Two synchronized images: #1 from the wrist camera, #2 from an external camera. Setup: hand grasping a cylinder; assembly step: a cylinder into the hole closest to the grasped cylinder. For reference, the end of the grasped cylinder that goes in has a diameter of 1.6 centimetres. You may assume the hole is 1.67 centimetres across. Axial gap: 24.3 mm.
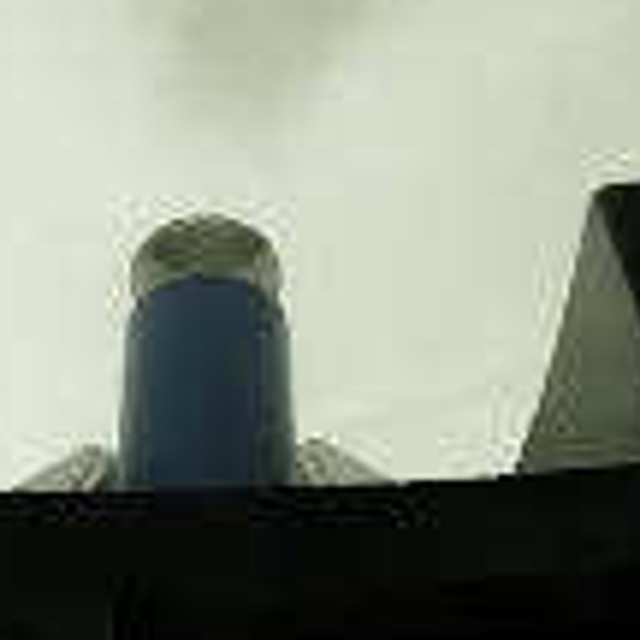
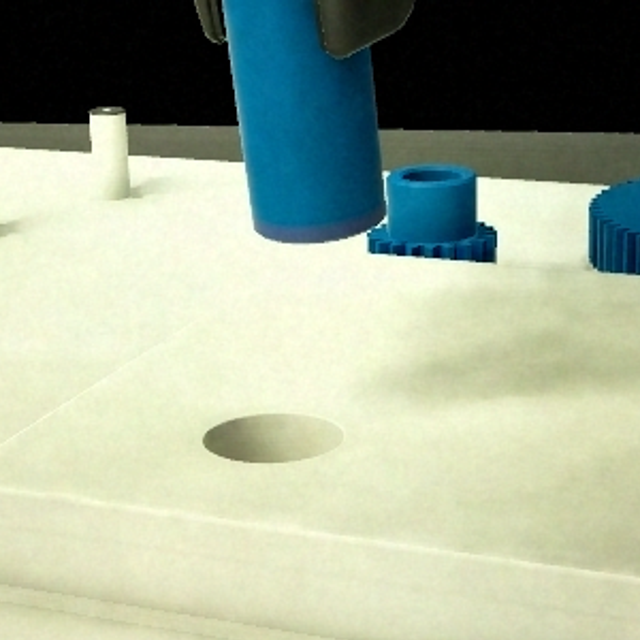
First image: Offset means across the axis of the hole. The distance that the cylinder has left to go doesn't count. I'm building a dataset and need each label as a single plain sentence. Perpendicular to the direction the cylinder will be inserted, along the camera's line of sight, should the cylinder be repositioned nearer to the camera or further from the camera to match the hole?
It should be repositioned further from the camera.
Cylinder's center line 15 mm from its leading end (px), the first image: (206, 438)
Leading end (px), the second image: (320, 222)
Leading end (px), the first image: (206, 333)
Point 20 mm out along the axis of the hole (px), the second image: (266, 274)
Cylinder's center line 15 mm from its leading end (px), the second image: (305, 99)
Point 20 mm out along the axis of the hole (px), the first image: (206, 384)
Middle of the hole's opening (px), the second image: (273, 436)
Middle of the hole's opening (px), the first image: (206, 279)
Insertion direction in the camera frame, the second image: [0.03, 0.94, 0.35]
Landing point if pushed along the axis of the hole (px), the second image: (326, 414)

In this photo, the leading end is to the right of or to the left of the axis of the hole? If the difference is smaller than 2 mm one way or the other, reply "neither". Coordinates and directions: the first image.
neither

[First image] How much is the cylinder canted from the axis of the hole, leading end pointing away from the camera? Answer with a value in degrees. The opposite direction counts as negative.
-6.5

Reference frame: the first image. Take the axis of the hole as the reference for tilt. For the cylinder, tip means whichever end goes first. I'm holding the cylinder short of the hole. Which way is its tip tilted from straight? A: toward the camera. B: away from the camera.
A
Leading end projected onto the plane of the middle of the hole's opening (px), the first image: (206, 207)

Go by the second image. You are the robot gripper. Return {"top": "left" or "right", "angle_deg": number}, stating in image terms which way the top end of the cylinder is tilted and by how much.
{"top": "left", "angle_deg": 4.8}

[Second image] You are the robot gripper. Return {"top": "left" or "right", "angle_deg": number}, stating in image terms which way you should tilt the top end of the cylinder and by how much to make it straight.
{"top": "right", "angle_deg": 4.8}
